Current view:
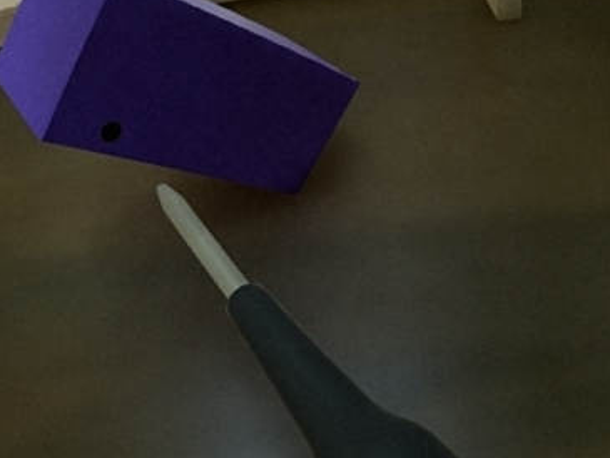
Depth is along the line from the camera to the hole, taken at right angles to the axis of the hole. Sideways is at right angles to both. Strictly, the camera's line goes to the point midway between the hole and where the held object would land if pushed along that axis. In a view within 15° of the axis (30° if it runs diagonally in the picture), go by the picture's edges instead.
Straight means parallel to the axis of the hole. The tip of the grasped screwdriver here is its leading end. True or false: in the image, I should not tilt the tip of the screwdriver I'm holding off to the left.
False
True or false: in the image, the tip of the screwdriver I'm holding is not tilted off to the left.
True
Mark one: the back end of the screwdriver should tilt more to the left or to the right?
right
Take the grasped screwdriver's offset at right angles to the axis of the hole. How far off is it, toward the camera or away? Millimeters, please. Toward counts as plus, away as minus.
+2.2 mm
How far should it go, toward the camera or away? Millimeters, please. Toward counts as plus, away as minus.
-2.2 mm
